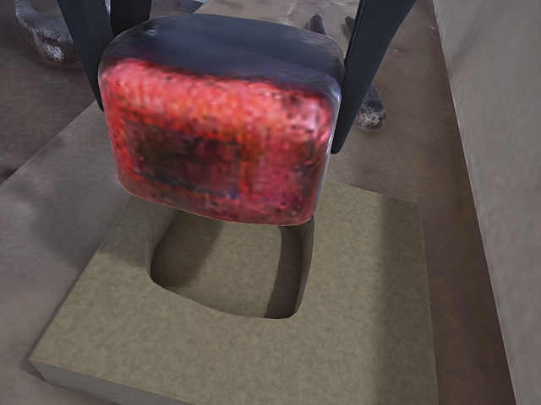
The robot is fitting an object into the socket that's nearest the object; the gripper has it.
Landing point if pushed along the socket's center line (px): (223, 231)
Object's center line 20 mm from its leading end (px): (232, 103)
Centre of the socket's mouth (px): (235, 237)
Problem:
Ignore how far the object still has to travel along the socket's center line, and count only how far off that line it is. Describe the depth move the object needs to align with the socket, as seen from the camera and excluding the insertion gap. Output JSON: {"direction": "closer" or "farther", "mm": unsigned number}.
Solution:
{"direction": "closer", "mm": 2.4}
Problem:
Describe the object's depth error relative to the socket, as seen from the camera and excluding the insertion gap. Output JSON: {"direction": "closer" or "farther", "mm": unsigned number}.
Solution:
{"direction": "farther", "mm": 2.4}
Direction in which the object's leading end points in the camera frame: [-0.08, 0.77, 0.63]
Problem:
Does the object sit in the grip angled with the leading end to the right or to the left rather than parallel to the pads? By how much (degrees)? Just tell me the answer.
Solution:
1° right
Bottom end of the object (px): (230, 161)
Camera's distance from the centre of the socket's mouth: 15.2 cm
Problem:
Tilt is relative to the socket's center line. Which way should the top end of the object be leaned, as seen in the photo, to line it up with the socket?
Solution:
Right
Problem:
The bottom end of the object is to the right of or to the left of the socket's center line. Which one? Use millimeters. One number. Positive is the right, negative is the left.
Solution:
-5.1
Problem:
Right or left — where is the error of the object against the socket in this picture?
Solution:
Left
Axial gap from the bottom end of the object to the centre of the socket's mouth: 37.7 mm
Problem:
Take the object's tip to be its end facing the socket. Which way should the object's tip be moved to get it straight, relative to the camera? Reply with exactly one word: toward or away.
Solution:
away
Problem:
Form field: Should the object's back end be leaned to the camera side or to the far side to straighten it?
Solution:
The back end should be leaned 9° to the camera side.
